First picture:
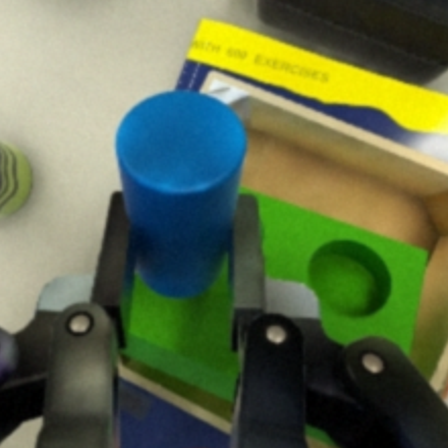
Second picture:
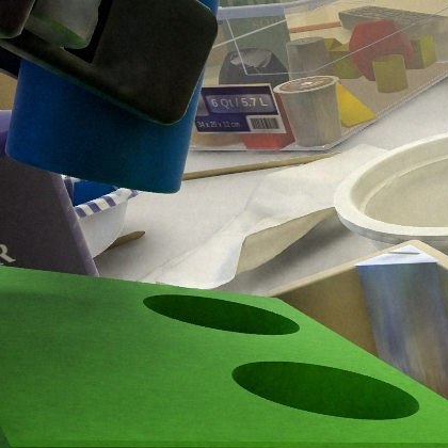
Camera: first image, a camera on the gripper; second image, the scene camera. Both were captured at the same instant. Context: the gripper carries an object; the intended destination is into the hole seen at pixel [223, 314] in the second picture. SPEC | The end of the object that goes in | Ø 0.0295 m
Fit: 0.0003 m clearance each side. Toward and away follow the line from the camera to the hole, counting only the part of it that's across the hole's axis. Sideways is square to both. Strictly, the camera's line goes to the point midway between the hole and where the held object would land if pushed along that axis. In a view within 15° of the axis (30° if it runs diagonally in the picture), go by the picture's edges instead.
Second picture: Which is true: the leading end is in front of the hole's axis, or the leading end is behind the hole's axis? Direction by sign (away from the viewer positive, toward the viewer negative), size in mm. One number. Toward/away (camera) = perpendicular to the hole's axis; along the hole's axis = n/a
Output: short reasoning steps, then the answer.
The second picture: leading end at (95, 175), hole at (223, 314)
The first picture: leading end at (179, 256), hole at (225, 231)
Let g be the gap along the axis, d the offset away from the second picture's camera, and s the offset to the right in the second picture
s ≈ -27.1 mm
In the second picture it looks 21.0 mm out along the axis: 0.98 g + 0.2 d + 0.01 s = 21.0
In the first picture it looks -13.1 mm across the axis (right is positive): -0.85 d + 0.52 s = -13.1
Solving: g = 21.9 mm, d = -1.2 mm
=> -1.2

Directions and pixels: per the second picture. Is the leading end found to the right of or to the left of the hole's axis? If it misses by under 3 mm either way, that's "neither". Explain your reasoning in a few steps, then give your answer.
Leading end at (95, 175), hole at (223, 314)
Gap along the axis ≈ 22.1 mm
Pushed straight in, it lands at (73, 290)
Its miss has a component of 151.5 px to the left
Scale that way ≈ 5.59 px/mm
Offset = 151.5 / 5.59 = 27.1 mm
=> left
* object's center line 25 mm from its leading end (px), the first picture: (180, 216)
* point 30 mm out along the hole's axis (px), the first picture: (231, 187)
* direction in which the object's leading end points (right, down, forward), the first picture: [-0.01, 0.53, 0.85]
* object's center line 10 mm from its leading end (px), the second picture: (105, 122)
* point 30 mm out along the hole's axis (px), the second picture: (253, 167)
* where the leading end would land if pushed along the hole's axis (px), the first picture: (180, 283)

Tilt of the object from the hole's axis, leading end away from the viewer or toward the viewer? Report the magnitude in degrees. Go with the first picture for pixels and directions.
toward, 1°

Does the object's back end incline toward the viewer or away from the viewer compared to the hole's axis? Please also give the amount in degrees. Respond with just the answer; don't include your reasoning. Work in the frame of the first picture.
away, 1°
